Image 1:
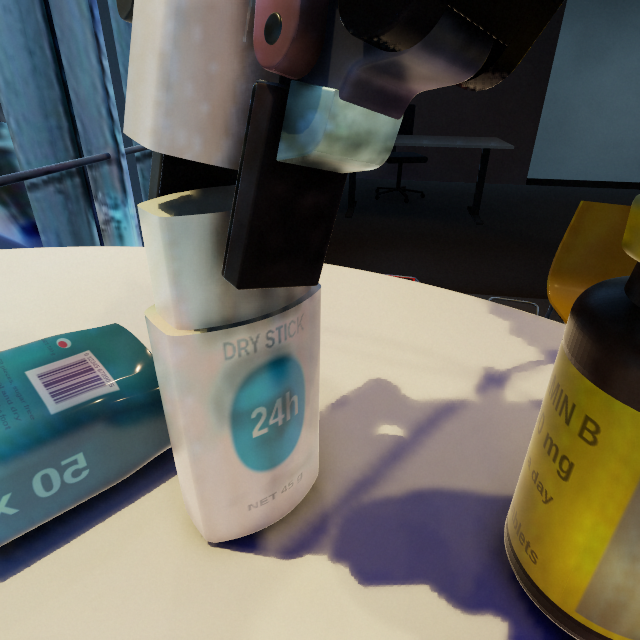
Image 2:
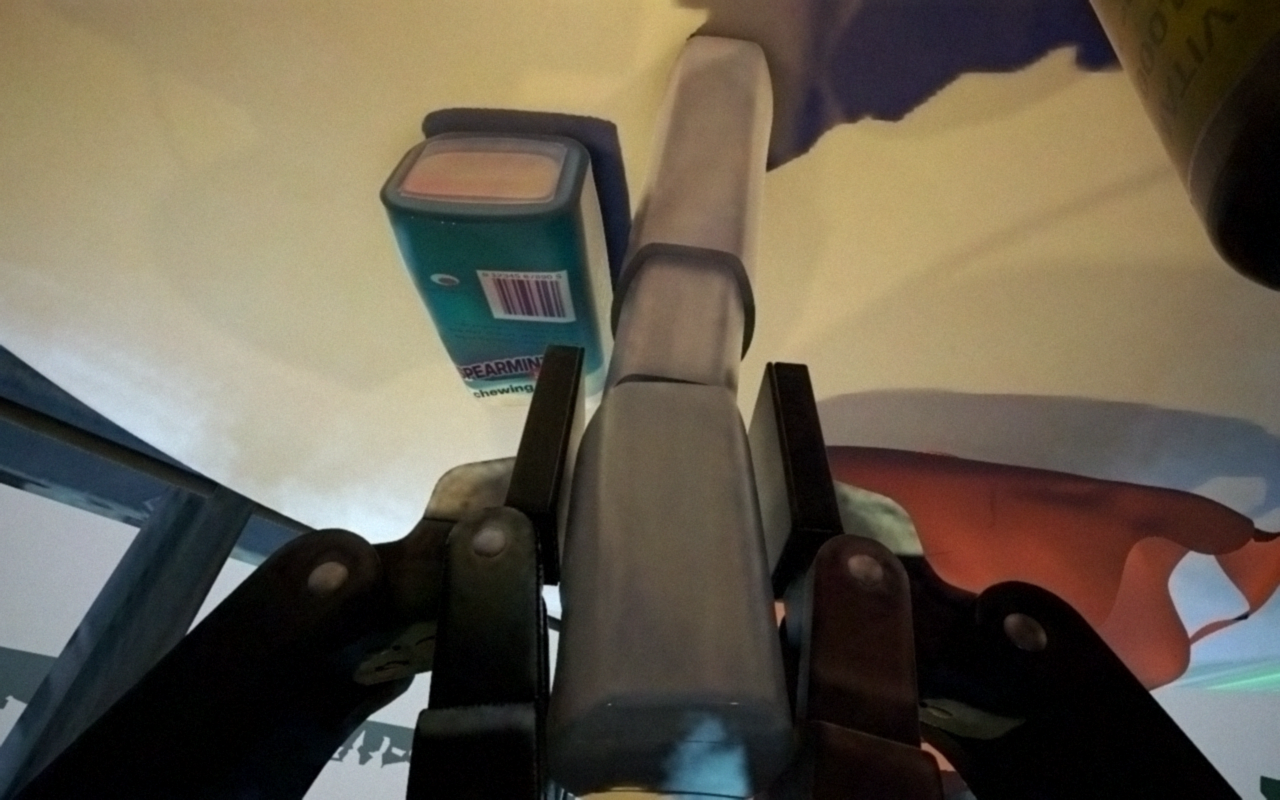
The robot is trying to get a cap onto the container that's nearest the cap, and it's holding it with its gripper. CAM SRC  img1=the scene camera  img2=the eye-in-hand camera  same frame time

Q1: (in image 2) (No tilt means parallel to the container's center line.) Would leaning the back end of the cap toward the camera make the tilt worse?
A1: Yes

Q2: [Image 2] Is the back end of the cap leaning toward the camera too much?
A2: Yes

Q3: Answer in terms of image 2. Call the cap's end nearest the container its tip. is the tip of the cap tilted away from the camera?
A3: yes

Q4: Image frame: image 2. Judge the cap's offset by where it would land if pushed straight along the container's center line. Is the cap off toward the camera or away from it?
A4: toward

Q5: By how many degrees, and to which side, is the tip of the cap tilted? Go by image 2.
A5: 8° to the left

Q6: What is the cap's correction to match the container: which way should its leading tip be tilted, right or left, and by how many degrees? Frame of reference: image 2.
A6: Right, 8 degrees

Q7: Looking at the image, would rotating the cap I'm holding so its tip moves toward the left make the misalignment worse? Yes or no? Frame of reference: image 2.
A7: Yes
